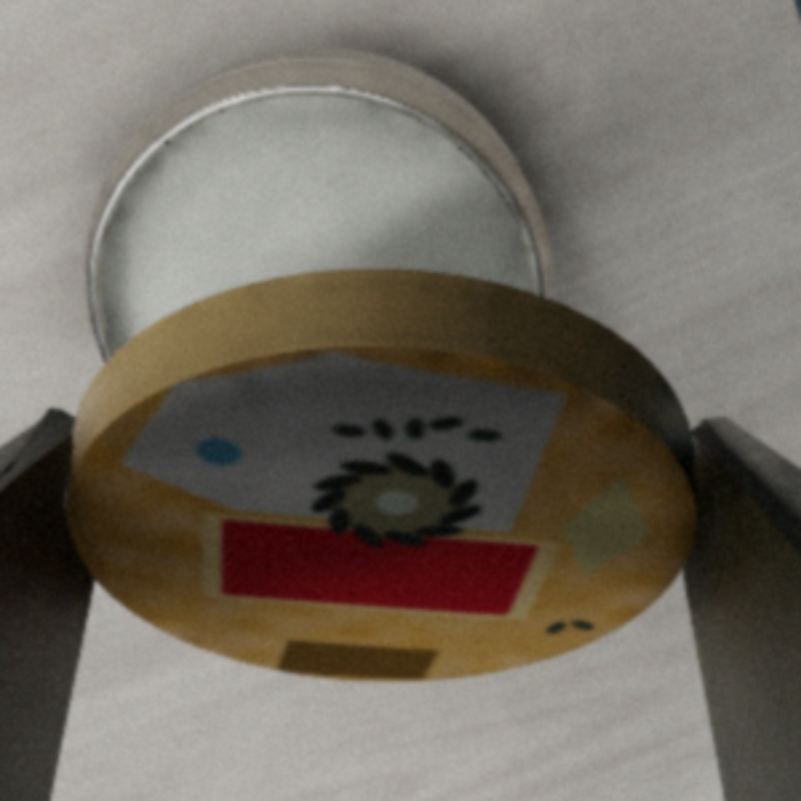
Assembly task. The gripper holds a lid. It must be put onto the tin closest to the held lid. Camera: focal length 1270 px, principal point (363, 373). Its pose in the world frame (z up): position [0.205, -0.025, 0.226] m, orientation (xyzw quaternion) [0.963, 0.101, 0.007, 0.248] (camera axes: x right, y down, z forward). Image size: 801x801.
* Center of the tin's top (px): (314, 309)
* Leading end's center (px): (380, 477)
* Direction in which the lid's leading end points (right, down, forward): [0.03, -0.78, 0.63]
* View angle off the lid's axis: 55.8°
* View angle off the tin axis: 26.1°
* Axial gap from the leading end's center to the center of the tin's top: 43 mm
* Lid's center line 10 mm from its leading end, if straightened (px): (378, 528)
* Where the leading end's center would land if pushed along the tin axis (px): (388, 313)
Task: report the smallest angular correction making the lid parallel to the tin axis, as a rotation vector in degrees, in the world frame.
[-22, -5, 0]
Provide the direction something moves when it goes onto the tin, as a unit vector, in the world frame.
[0.00, 0.00, -1.00]
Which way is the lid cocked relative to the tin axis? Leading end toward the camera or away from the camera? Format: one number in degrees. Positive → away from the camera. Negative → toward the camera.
-22.3
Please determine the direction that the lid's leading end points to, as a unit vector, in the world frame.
[-0.08, 0.37, -0.92]
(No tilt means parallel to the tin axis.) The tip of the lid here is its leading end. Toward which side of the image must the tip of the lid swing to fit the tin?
Right
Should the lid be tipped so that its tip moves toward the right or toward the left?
Its tip should move toward the right.
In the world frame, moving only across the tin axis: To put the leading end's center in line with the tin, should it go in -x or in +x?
-x
